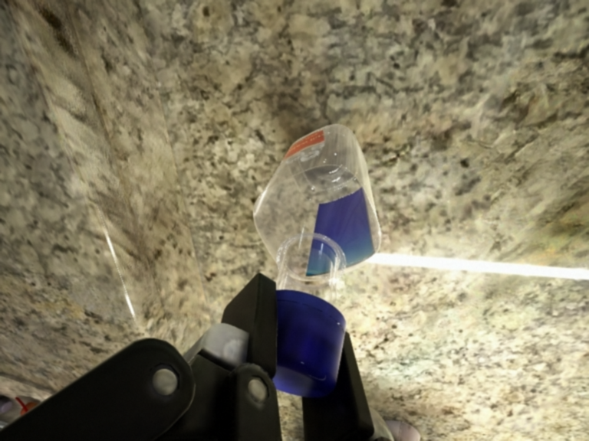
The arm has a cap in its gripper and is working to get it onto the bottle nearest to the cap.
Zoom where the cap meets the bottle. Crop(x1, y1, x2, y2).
crop(200, 200, 410, 410)
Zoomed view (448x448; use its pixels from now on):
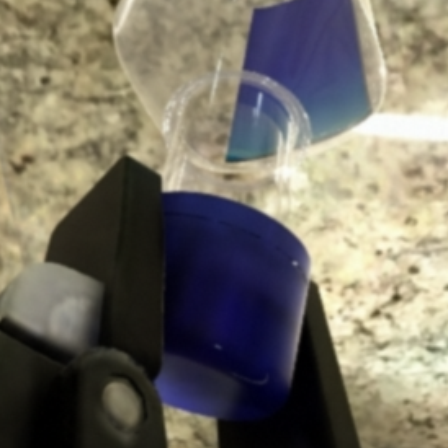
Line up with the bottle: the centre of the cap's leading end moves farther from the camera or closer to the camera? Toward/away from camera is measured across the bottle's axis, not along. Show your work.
Leading end at (217, 244), bottle at (223, 199)
Gap along the axis ≈ 14.7 mm
Pushed straight on, it lands at (227, 185)
Its miss has a component of 15.2 px closer to the camera
Scale that way ≈ 4.03 px/mm
Offset = 15.2 / 4.03 = 3.8 mm
Answer: farther
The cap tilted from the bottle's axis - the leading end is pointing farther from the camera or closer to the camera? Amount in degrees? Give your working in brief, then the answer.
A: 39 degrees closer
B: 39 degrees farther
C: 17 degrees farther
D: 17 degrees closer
Leading end at (217, 244)
20 mm back along its center line: (182, 370)
If it were straight, that would be at (198, 353)
The difference has a component of 25.5 px farther from the camera
At about 4.39 px/mm, that's 25.5 / 4.39 = 5.8 mm
Its tail end leans asin(5.8 / 20) = 17° that way, so its leading end points closer to the camera
Answer: D
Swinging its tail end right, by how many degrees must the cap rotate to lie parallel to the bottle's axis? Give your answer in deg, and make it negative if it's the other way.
+5
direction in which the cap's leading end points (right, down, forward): [0.27, -0.69, 0.68]
